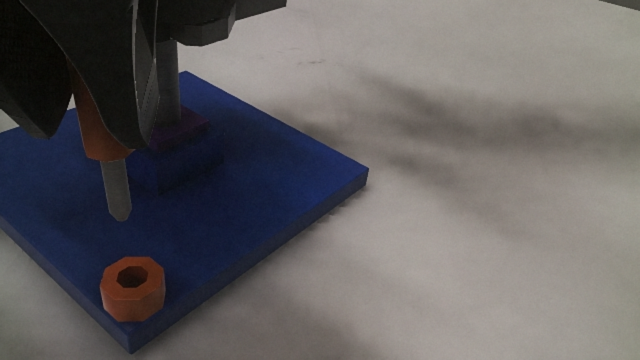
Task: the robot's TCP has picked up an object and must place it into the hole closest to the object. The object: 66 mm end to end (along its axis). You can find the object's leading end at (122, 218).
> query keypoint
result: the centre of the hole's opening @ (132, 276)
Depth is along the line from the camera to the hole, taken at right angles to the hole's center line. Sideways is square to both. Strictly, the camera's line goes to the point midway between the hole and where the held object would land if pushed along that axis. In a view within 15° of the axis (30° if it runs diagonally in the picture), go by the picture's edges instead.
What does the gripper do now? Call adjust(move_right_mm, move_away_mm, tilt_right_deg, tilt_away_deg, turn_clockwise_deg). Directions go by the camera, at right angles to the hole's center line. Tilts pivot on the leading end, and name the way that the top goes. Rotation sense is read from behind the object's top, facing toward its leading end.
adjust(0.7, -6.3, 1, 1, 0)

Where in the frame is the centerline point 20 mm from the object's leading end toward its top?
(114, 170)

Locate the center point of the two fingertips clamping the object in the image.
(97, 107)

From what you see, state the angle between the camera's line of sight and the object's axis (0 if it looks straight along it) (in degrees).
49

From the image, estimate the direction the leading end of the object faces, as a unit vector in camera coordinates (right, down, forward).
[-0.10, 0.79, 0.60]

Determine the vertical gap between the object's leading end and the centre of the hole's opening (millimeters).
21.6

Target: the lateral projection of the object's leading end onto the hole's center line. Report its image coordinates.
(126, 230)

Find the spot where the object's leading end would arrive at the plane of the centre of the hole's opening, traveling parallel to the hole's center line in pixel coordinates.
(128, 264)

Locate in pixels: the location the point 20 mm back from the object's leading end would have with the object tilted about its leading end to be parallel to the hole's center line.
(115, 169)
